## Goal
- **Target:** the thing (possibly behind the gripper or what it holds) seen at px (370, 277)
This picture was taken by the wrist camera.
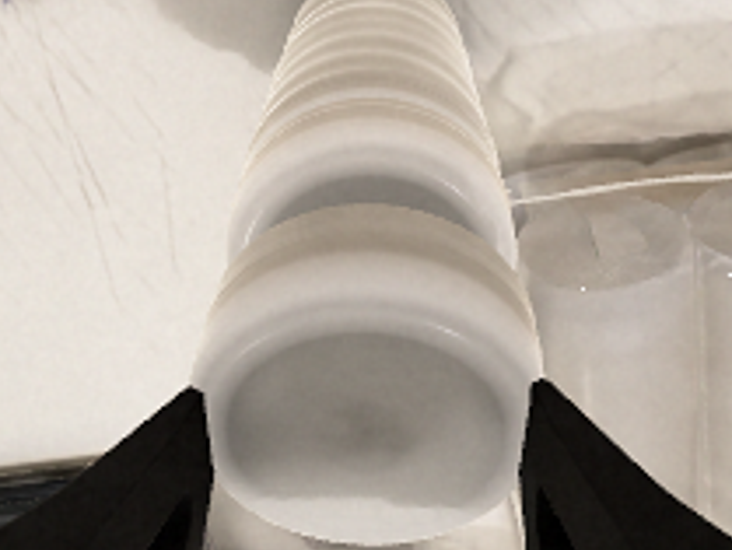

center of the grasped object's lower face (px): (371, 342)
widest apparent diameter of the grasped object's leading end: 326 px
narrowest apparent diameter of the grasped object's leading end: 249 px
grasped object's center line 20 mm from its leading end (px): (366, 436)
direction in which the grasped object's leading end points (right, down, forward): [0.02, -0.52, 0.85]
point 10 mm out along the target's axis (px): (369, 311)
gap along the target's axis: 12.3 mm
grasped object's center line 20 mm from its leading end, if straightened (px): (369, 432)
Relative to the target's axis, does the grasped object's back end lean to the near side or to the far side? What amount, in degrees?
far side, 2 degrees
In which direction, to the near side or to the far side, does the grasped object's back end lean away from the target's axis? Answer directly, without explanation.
far side
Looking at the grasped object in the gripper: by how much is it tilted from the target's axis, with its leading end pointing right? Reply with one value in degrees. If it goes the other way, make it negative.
+1
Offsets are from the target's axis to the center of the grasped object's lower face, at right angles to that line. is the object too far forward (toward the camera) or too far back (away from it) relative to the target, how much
too far back, 4.7 mm
